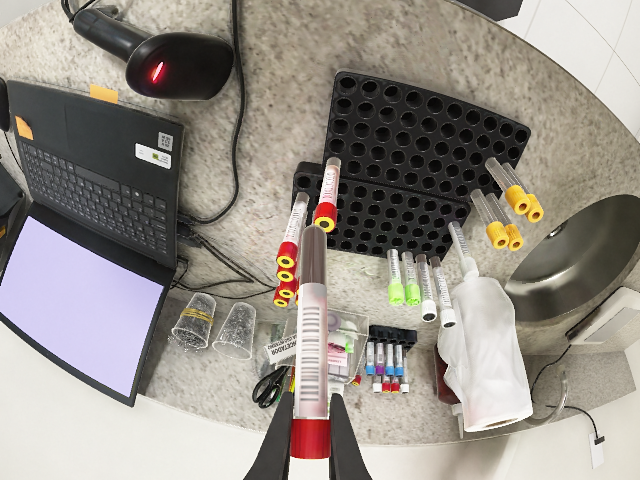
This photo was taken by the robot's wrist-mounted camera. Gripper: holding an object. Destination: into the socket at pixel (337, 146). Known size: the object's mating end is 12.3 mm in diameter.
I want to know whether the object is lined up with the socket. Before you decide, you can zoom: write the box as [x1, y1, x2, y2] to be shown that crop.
[220, 80, 500, 360]
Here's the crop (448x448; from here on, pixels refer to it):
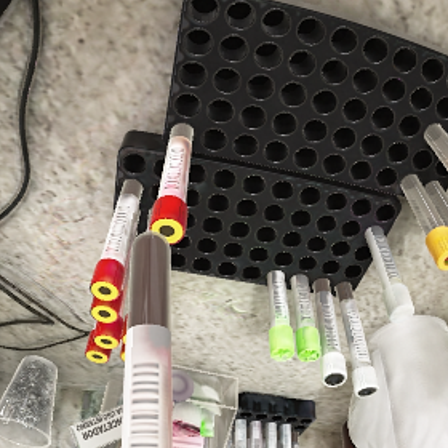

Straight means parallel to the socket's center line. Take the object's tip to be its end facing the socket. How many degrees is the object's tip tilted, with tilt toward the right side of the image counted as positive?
-7°

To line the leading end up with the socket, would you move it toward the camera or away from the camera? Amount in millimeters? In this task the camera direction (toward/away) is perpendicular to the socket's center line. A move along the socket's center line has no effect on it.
away, 4.2 mm

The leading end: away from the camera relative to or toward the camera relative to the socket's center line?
toward

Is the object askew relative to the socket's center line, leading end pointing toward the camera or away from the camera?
toward

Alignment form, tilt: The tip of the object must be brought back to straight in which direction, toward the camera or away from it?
The tip must be brought back 10° away from the camera.

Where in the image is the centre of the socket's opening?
[187, 105]

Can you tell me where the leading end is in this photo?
[151, 235]

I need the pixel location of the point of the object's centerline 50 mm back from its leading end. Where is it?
[147, 384]

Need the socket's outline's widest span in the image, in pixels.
25 px

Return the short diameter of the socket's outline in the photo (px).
22 px

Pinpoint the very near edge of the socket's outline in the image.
[189, 94]

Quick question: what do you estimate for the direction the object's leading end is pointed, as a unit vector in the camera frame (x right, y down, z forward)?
[0.01, -0.81, 0.59]

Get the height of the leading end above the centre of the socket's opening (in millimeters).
114.3 mm

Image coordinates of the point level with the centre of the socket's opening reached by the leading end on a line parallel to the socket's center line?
[178, 96]

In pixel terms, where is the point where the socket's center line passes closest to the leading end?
[167, 247]
